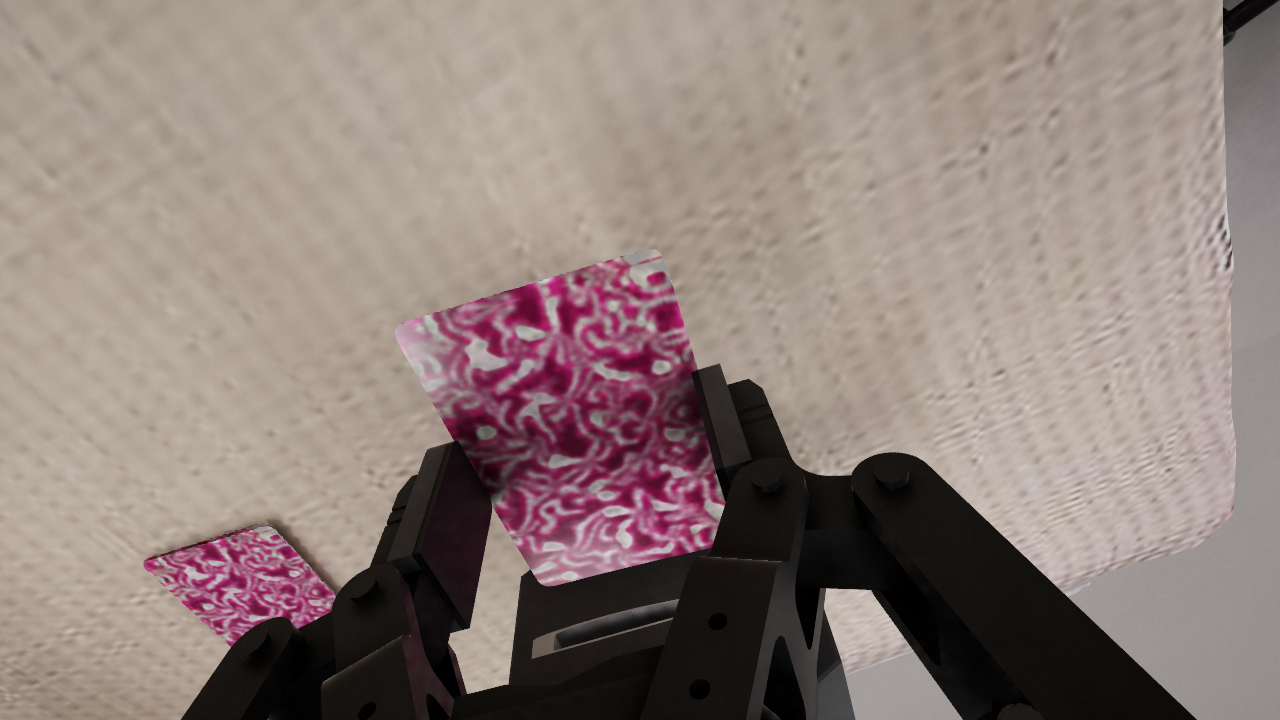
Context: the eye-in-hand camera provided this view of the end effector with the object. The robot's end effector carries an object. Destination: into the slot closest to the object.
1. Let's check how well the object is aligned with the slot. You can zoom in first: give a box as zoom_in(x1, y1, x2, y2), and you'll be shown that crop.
zoom_in(380, 100, 1000, 720)
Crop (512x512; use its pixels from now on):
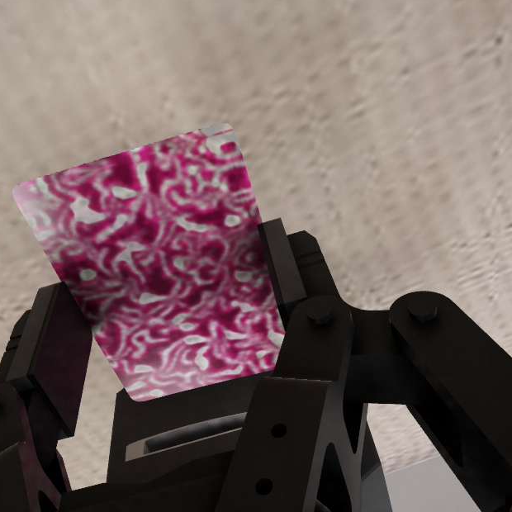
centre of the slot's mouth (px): (229, 422)
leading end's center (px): (218, 382)
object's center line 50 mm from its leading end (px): (167, 268)
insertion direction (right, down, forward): [0.29, 0.79, 0.53]
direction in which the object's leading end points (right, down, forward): [0.29, 0.80, 0.53]
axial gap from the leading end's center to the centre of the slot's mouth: 21.9 mm
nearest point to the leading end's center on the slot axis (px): (211, 383)
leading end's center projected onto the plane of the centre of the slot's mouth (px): (236, 422)
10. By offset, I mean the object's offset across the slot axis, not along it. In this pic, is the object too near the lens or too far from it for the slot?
Too near
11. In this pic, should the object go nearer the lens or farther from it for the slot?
Farther
